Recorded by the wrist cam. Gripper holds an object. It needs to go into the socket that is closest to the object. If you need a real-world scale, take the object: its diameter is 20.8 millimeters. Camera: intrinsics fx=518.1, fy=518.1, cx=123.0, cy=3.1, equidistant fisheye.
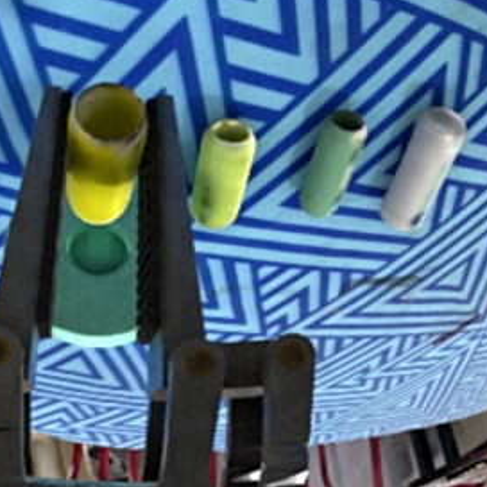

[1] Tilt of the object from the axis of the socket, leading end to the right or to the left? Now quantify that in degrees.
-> 3° left
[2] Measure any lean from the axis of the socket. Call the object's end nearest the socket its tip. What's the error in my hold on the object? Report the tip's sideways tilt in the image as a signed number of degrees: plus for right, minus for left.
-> -3°
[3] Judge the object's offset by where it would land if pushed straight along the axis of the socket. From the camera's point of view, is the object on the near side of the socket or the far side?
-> The far side.
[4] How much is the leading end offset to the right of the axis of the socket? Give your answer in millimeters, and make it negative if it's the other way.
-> -0.2
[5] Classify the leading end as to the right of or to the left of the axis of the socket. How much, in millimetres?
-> 0.2 mm left
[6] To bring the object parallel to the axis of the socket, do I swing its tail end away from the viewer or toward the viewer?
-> away
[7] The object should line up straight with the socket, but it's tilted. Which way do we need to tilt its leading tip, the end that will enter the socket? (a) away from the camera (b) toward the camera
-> b
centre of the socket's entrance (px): (98, 246)
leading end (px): (97, 199)
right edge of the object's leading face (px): (124, 200)
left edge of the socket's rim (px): (66, 245)
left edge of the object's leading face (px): (70, 198)
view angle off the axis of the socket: 22°
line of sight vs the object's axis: 23°
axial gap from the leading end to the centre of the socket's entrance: 35.3 mm
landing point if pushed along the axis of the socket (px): (97, 238)
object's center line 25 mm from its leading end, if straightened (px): (97, 162)
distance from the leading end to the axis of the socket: 3.2 mm
